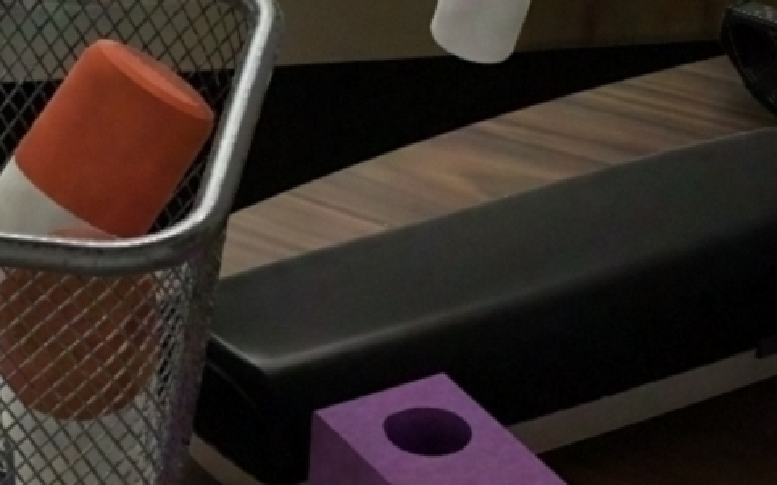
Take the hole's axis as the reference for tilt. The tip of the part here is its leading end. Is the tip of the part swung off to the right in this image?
No.
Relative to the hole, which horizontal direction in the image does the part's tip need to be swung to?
Right
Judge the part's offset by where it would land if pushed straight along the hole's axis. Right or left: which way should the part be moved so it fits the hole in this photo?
left
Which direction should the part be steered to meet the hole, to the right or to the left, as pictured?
It should be steered to the left.
